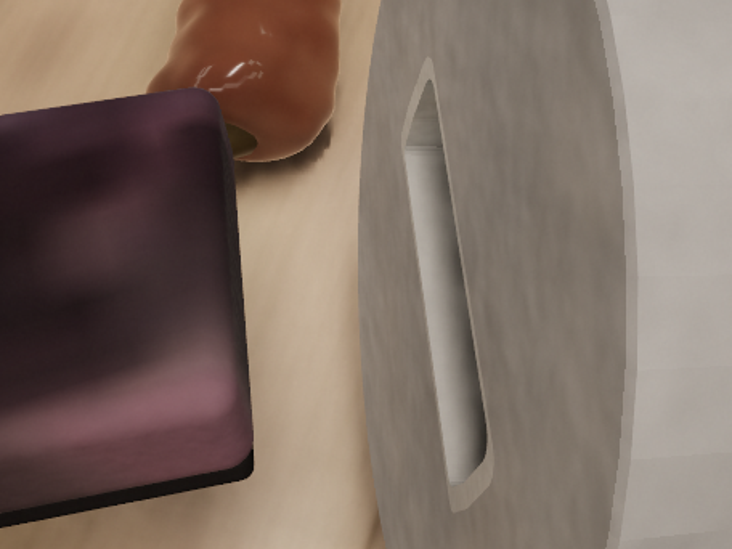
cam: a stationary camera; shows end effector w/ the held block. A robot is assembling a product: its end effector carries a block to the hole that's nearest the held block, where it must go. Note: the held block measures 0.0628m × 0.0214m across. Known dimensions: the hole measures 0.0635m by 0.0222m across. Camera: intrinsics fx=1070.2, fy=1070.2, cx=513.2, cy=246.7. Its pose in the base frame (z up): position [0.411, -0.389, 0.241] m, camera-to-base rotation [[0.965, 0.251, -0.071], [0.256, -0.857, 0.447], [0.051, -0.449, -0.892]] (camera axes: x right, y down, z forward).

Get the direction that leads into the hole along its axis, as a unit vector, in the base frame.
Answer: [0.89, 0.40, -0.24]

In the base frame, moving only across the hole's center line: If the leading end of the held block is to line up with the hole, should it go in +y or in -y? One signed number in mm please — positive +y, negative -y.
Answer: -1.9

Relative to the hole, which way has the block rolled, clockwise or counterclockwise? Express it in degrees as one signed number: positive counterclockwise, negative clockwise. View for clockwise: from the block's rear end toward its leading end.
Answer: 15.4

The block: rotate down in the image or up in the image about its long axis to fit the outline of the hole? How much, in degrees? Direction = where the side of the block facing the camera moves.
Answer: 15.4° down

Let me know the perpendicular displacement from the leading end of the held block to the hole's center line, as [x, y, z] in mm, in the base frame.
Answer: [0.6, -1.9, -1.1]

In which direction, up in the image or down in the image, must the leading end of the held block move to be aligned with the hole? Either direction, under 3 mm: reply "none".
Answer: none

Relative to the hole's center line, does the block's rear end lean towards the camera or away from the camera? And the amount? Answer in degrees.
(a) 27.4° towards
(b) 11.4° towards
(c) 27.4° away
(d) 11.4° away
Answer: d

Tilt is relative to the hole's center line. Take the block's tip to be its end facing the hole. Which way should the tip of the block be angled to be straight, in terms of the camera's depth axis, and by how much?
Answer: Away from the camera, 11.4°

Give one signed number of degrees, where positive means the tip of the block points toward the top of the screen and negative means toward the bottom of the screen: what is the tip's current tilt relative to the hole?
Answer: 9.0

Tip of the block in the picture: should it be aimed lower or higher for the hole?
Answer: lower
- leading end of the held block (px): (238, 265)
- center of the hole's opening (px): (440, 277)
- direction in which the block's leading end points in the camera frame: [0.98, -0.17, 0.14]

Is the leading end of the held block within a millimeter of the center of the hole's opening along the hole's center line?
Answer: no
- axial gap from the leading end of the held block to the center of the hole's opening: 30.7 mm
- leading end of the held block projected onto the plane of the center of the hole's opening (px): (440, 262)
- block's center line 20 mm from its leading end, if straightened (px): (91, 266)
